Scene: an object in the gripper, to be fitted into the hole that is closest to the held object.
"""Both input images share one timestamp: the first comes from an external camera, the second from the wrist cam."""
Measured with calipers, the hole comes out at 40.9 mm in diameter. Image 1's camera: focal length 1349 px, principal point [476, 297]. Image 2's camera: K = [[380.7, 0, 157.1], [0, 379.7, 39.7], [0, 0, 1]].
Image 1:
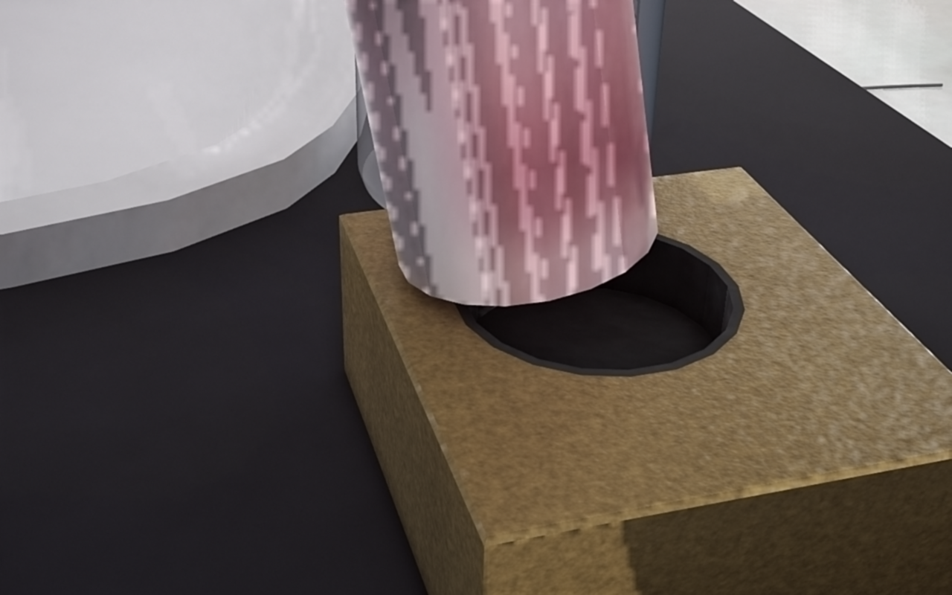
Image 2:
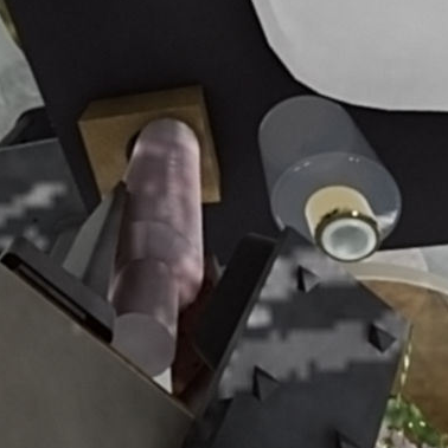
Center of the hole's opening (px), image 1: [597, 292]
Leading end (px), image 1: [527, 239]
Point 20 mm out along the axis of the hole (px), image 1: [607, 176]
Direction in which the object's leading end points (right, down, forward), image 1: [0.16, 0.86, 0.48]
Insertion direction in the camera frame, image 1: [-0.02, 0.85, 0.53]
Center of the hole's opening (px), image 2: [157, 155]
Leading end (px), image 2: [167, 147]
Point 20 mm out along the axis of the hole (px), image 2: [152, 174]
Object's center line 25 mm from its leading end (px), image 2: [164, 164]
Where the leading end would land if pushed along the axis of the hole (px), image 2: [168, 143]
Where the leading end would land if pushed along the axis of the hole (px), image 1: [525, 269]
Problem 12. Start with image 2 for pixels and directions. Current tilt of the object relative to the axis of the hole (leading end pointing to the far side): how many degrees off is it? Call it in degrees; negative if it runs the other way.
11
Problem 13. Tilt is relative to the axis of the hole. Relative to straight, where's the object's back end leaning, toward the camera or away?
It's leaning toward the camera.
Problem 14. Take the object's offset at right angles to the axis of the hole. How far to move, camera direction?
12 mm away from the camera.
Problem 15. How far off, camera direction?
12 mm too close to the camera.
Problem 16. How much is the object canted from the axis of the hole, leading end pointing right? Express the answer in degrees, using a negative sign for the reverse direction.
-1
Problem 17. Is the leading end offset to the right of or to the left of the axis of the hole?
Right
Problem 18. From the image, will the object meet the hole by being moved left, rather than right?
Yes
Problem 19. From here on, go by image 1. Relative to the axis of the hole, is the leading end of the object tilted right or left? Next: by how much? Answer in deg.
10 degrees right
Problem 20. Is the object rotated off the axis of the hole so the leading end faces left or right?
Right
